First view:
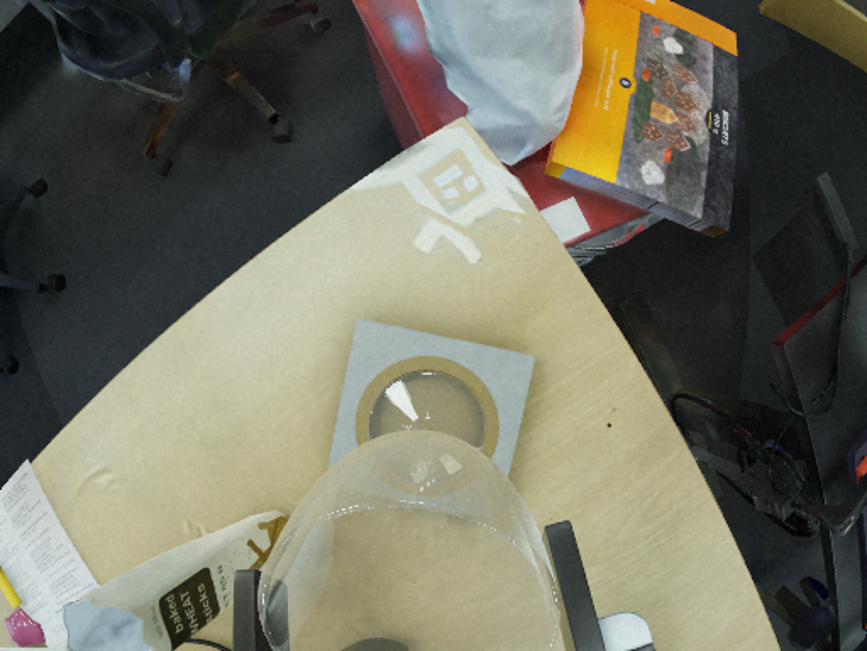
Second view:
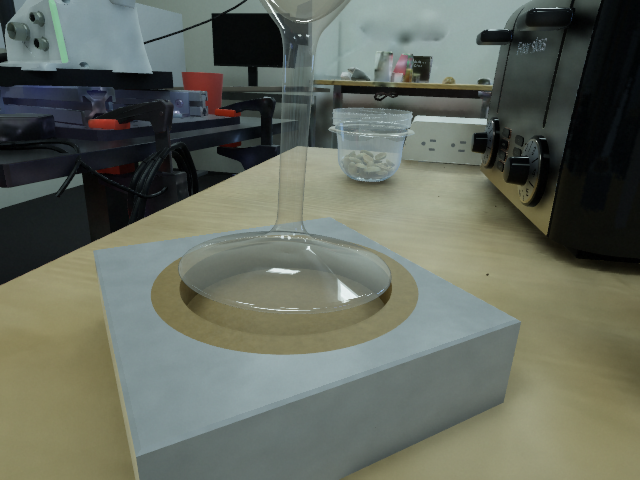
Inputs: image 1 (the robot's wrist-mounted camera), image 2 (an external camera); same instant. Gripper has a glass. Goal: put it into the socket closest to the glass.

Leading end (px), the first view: (426, 429)
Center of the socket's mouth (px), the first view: (426, 428)
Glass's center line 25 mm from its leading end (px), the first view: (425, 439)
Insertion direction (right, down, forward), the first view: [0.02, 0.04, 1.00]
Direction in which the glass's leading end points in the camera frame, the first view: [0.01, -0.03, 1.00]
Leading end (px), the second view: (287, 267)
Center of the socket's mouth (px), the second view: (287, 278)
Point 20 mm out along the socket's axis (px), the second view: (287, 229)
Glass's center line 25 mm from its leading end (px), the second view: (290, 203)
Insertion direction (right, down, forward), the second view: [-0.03, 0.94, 0.35]
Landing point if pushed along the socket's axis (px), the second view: (286, 278)
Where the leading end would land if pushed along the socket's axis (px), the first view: (426, 428)

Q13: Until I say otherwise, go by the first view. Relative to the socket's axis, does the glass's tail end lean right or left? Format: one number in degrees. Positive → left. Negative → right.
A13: -1

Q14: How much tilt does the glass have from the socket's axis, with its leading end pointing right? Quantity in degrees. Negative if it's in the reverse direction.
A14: -1

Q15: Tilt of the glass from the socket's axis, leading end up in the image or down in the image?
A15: Up

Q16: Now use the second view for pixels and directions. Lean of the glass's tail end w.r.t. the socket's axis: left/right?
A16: Right

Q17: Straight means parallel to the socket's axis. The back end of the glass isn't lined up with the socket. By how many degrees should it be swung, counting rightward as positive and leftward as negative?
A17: -3°

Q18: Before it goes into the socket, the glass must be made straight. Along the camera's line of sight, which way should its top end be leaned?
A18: Toward the camera

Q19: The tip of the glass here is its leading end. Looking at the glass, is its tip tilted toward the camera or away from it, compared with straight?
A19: toward
